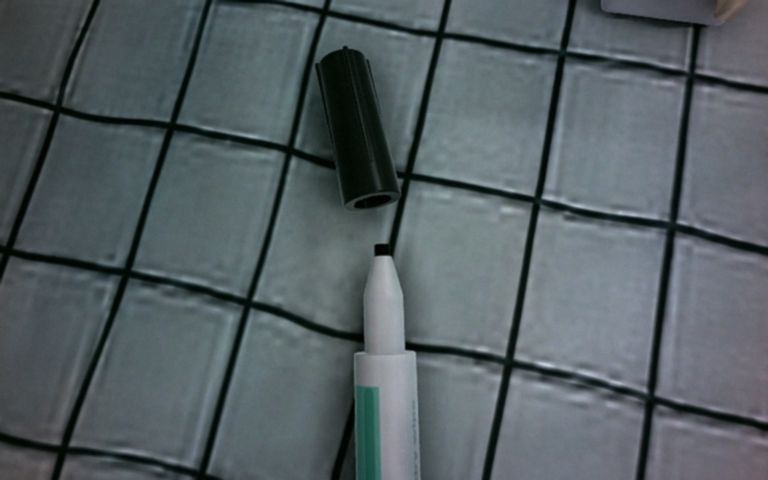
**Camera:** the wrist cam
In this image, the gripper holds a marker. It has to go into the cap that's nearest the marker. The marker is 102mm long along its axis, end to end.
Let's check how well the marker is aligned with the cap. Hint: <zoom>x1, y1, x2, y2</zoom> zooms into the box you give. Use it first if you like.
<zoom>280, 180, 470, 370</zoom>
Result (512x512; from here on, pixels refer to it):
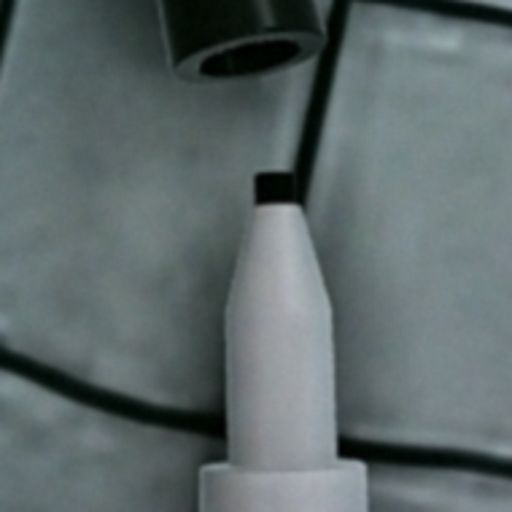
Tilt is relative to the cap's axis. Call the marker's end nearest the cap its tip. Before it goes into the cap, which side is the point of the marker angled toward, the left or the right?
It's angled toward the right.
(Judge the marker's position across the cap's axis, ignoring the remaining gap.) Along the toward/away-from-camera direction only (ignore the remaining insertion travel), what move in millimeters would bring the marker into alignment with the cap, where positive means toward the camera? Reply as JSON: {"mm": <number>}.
{"mm": -1.7}
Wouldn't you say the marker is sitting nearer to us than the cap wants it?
Yes
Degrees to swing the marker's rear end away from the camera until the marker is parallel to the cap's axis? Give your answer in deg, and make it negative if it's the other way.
-2
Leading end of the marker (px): (274, 174)
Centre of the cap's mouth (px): (249, 59)
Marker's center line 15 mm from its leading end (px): (278, 331)
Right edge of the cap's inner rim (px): (300, 47)
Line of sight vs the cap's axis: 74°
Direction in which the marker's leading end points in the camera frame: [-0.03, -0.99, 0.16]
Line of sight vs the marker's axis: 81°
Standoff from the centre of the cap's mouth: 12.2 mm
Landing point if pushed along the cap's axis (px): (248, 54)
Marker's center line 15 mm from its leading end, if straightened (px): (308, 327)
